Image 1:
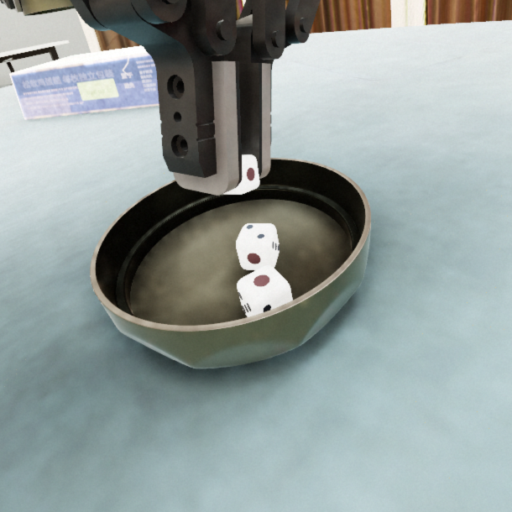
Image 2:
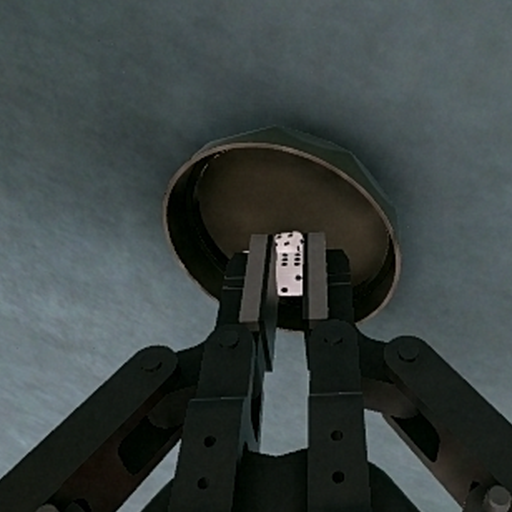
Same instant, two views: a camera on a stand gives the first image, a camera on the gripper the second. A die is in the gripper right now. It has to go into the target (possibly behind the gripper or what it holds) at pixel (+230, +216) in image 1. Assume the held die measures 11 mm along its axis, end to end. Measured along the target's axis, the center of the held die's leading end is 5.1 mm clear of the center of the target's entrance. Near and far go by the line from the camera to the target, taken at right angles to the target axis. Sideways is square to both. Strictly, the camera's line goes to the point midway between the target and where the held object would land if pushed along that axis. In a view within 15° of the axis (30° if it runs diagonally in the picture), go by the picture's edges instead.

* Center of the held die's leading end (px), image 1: (239, 191)
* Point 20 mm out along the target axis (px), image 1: (215, 157)
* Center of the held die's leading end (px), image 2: (292, 263)
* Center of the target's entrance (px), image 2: (278, 251)
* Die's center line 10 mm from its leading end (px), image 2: (291, 282)
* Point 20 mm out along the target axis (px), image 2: (258, 292)
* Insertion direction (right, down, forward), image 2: [0.22, -0.65, 0.73]
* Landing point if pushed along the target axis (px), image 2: (297, 253)
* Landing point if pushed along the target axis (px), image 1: (242, 205)
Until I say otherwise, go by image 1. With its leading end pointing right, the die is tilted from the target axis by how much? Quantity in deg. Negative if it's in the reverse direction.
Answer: -5.0
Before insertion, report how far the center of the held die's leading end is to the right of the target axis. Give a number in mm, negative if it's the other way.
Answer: +4.4
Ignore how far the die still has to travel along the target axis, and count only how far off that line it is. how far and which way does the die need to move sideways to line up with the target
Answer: 4.4 mm left
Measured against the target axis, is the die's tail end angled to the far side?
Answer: Yes
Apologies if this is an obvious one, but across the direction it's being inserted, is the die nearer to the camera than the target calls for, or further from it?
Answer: further
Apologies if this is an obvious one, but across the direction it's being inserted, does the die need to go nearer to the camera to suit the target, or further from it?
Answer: nearer
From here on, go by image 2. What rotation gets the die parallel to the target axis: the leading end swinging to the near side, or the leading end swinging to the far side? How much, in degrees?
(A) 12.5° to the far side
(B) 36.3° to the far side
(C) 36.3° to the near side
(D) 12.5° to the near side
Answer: D
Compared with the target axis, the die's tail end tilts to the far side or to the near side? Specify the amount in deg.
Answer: Near side, 12.5°
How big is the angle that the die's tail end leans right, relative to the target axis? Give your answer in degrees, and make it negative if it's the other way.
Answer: +11.2
